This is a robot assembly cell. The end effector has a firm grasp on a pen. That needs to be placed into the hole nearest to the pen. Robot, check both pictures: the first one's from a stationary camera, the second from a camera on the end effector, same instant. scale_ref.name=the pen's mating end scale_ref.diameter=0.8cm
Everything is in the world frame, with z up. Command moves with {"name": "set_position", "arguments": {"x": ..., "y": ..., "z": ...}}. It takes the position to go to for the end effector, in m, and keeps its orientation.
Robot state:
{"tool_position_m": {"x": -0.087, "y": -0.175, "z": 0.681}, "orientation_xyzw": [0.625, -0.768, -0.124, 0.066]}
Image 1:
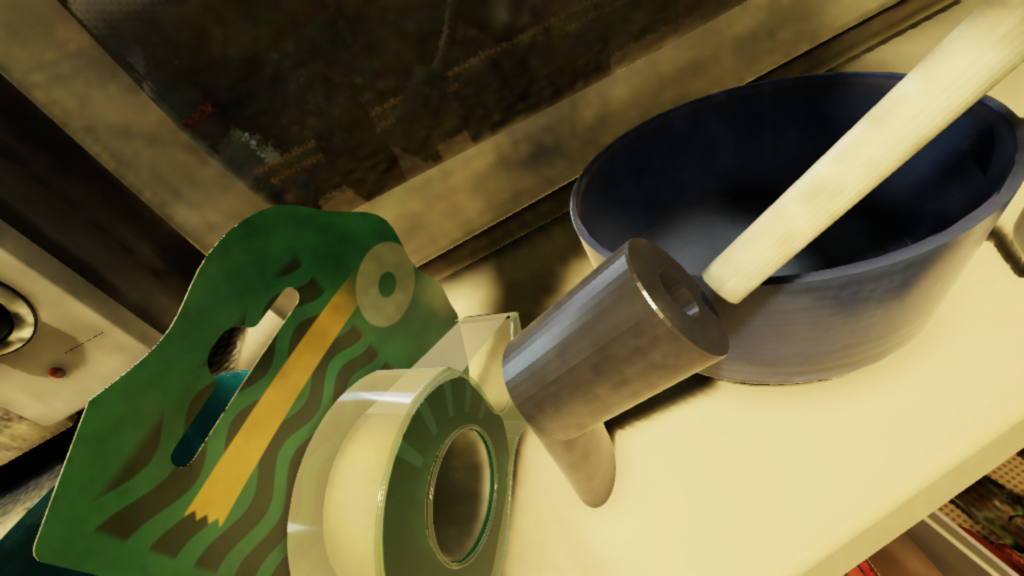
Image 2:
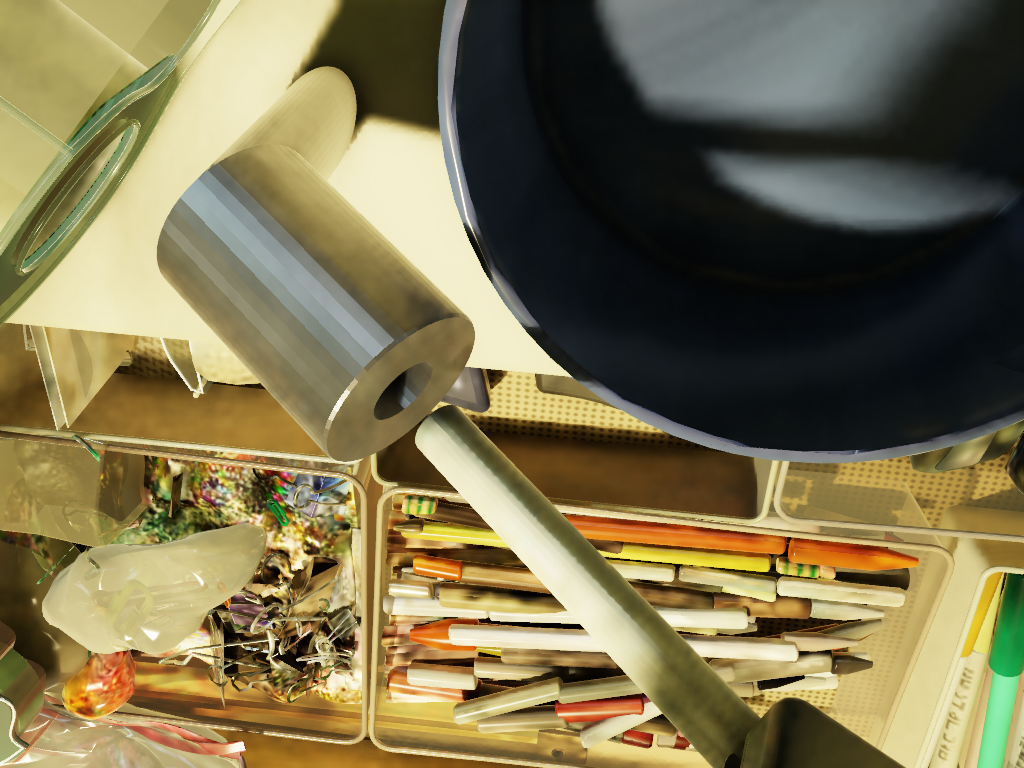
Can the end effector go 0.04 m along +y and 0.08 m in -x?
{"name": "set_position", "arguments": {"x": -0.167, "y": -0.135, "z": 0.681}}
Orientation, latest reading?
[0.625, -0.768, -0.124, 0.066]
